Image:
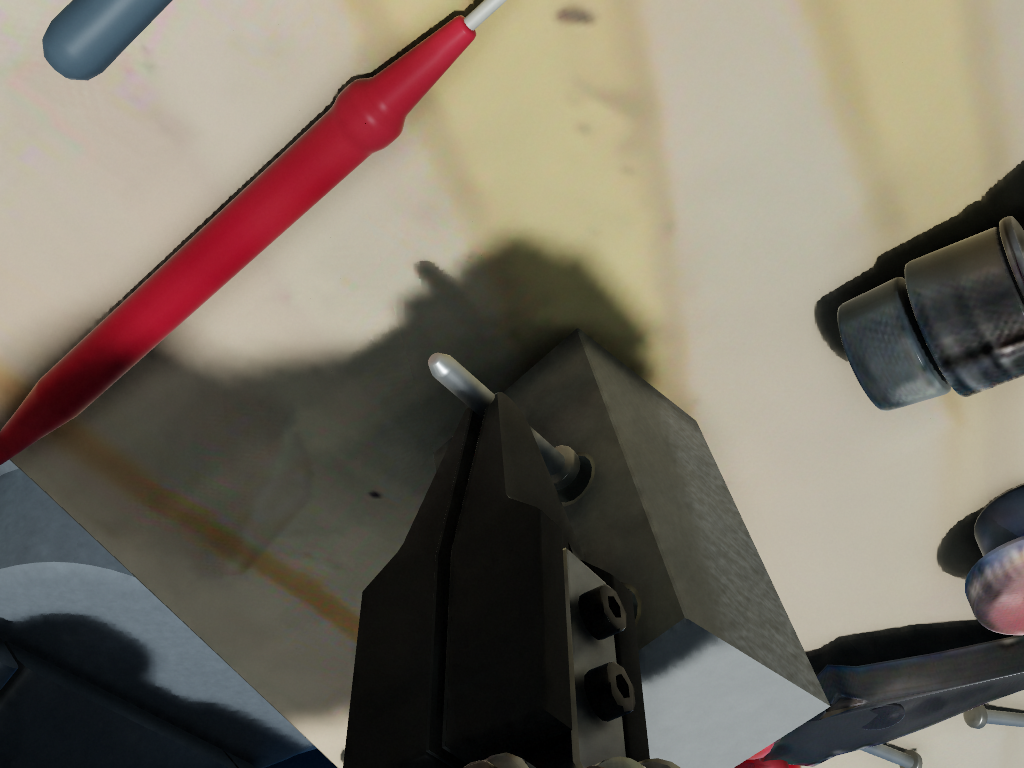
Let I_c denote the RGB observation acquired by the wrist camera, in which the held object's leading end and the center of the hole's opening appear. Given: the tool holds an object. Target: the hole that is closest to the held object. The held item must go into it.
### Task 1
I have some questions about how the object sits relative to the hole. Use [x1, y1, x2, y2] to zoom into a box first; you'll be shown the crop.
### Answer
[400, 360, 650, 610]
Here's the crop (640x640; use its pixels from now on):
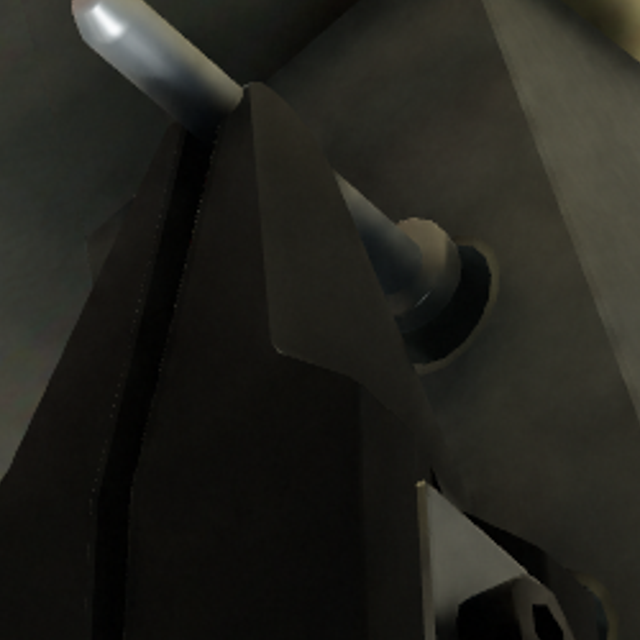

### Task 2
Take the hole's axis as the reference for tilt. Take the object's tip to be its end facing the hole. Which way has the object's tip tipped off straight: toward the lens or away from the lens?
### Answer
Away from the lens, by 4°.

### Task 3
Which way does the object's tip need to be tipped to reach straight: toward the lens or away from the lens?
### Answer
Toward the lens, by 4°.

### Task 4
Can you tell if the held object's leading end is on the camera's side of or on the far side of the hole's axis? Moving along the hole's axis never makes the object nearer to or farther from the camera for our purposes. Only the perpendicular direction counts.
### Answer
Camera's side

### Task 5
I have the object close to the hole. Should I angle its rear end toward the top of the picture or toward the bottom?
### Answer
Bottom

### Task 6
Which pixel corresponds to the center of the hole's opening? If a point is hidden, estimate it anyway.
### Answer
(440, 304)

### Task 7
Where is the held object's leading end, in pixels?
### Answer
(424, 291)

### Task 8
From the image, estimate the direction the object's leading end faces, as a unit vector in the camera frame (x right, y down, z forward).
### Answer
[0.60, 0.54, 0.59]

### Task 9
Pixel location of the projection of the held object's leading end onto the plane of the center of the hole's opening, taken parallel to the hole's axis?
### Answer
(447, 307)
